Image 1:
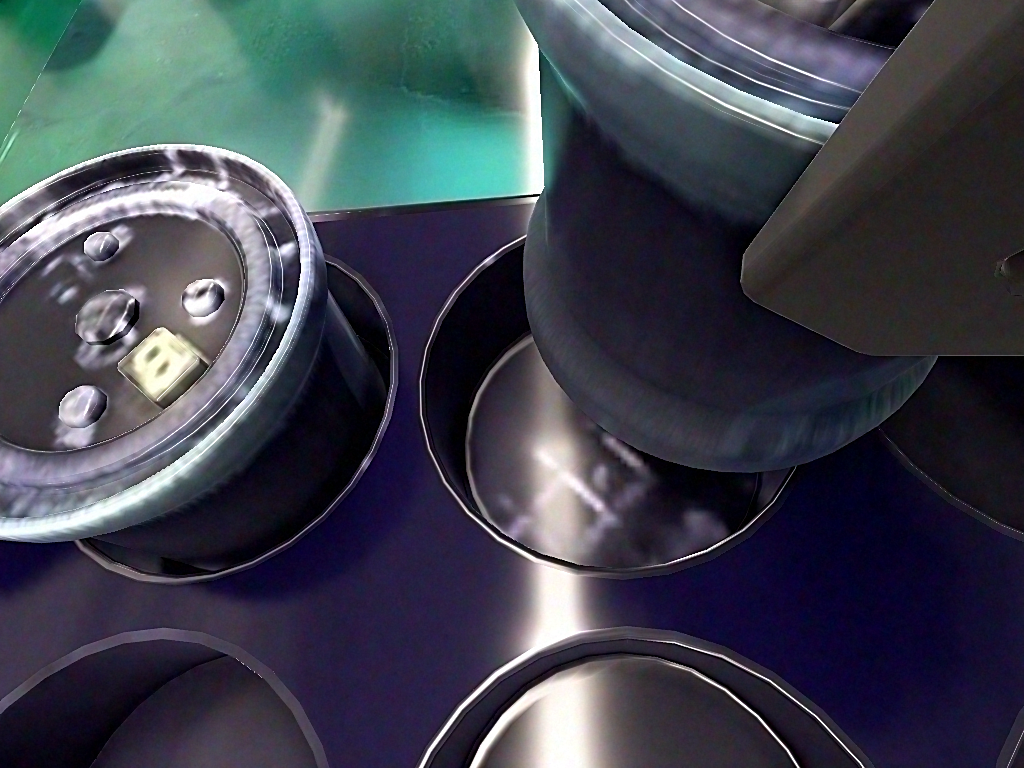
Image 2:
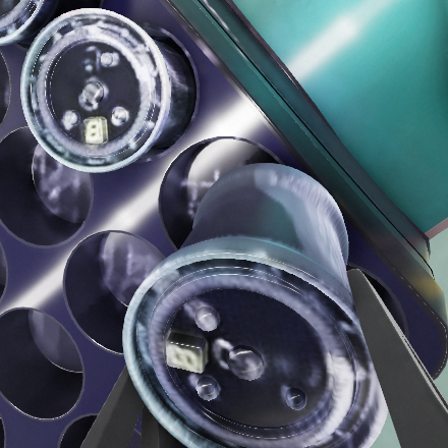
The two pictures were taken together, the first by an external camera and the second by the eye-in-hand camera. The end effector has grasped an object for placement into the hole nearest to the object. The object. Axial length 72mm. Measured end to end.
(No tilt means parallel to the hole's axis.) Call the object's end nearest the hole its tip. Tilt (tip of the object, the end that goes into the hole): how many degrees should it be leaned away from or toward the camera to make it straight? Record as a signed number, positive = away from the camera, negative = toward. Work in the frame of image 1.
-4°
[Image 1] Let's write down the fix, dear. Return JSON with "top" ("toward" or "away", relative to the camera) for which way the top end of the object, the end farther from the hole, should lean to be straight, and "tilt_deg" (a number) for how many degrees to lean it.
{"top": "away", "tilt_deg": 4}
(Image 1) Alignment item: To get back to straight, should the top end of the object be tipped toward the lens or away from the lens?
The top end should be tipped 4° away from the lens.
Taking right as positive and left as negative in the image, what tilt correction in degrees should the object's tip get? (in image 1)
5°
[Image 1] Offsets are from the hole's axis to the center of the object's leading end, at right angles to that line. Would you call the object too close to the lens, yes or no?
No
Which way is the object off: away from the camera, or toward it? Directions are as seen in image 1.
away
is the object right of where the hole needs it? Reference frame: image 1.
yes
